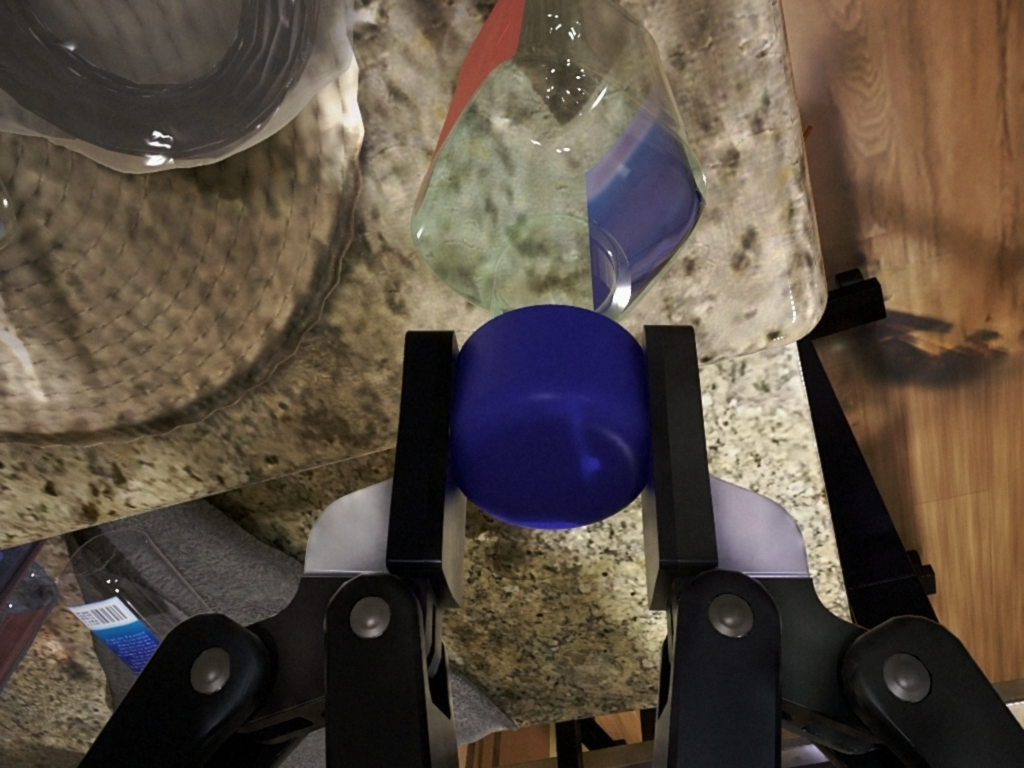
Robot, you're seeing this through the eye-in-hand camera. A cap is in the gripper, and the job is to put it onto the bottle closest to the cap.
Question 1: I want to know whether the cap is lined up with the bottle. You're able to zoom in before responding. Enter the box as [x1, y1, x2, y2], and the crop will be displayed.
[260, 70, 790, 600]
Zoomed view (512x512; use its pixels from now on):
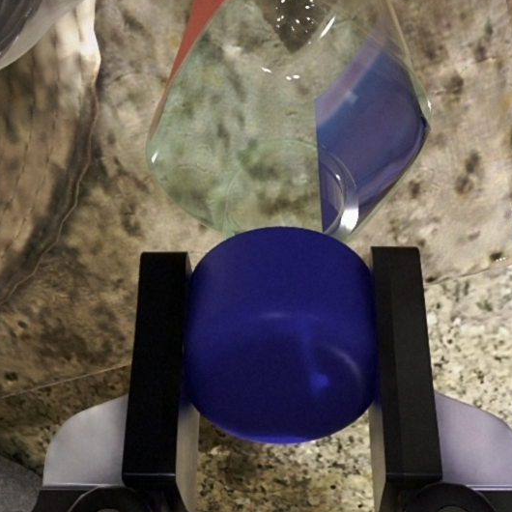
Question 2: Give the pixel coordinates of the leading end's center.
[281, 300]
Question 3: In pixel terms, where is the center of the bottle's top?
[283, 242]
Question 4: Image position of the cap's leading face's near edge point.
[282, 224]
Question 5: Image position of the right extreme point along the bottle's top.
[347, 243]
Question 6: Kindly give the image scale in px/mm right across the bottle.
5.0
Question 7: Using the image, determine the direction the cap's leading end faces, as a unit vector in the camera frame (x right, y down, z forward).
[0.04, -0.68, 0.73]
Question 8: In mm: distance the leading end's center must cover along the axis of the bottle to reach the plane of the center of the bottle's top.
29.4 mm
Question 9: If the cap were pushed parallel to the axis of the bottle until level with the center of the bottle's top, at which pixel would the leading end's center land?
[282, 211]
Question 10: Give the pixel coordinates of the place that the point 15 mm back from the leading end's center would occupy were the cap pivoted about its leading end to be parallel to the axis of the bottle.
[280, 360]
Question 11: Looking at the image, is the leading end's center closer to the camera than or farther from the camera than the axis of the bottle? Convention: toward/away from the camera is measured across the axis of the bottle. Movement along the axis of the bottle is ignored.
closer
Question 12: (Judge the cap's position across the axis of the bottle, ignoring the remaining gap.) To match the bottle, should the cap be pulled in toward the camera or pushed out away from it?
Pushed out
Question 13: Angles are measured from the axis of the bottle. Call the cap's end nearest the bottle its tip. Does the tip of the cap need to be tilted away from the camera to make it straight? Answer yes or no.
yes
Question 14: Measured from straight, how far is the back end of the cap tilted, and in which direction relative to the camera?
6°, away from the camera
